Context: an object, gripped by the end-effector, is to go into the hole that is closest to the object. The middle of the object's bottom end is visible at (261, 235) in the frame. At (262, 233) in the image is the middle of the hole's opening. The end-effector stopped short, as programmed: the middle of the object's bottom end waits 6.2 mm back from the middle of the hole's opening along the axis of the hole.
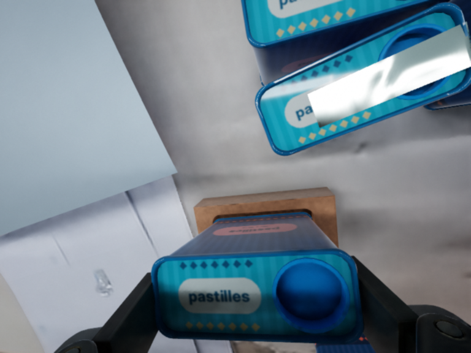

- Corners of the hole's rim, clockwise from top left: (211, 215), (313, 207), (317, 251), (218, 254)
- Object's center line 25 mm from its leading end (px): (259, 244)
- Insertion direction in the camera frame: [0.19, -0.20, 0.96]
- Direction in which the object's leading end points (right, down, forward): [0.19, 0.02, 0.98]
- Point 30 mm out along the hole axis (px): (259, 252)
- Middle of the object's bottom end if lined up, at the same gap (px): (262, 236)
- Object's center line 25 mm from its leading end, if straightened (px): (259, 252)
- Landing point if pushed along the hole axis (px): (262, 232)
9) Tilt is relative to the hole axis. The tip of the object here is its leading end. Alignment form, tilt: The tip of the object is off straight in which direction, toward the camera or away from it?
The tip is off straight by 12° away from the camera.
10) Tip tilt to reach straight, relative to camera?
12° toward the camera.
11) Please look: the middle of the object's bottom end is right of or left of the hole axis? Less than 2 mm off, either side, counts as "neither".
neither
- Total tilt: 12°
